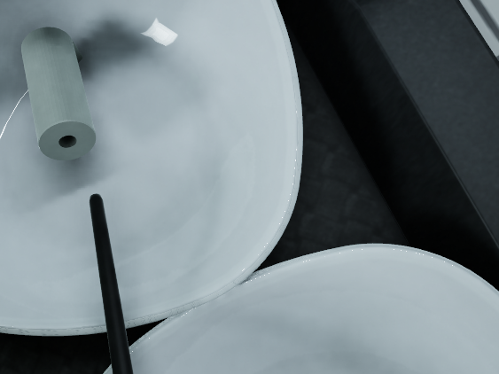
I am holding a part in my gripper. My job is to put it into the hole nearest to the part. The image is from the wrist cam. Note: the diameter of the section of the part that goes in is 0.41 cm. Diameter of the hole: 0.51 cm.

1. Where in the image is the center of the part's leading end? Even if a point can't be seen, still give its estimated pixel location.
[95, 195]

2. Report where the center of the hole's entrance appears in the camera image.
[67, 141]

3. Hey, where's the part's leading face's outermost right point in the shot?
[101, 194]

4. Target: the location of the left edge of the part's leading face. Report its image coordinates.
[88, 196]

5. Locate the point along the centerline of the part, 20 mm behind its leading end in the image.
[105, 260]

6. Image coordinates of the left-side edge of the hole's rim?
[58, 143]

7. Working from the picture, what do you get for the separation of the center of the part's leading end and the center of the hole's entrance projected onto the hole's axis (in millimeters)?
21

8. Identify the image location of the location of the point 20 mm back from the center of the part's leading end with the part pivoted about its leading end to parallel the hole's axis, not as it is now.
[109, 257]

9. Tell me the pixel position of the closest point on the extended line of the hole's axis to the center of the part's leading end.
[80, 198]

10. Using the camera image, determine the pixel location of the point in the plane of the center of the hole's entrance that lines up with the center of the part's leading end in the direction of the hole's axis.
[81, 138]

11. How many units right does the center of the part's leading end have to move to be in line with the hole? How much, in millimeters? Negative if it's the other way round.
-4

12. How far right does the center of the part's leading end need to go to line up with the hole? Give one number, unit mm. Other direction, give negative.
-4

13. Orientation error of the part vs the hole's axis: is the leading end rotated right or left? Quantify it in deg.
3° right

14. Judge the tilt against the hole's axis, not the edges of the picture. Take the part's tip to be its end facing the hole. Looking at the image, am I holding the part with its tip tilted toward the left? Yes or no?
No

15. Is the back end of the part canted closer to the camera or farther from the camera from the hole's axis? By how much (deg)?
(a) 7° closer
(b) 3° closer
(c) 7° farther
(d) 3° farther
d

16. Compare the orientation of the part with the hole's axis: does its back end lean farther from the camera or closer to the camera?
Farther

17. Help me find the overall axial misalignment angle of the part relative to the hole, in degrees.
5
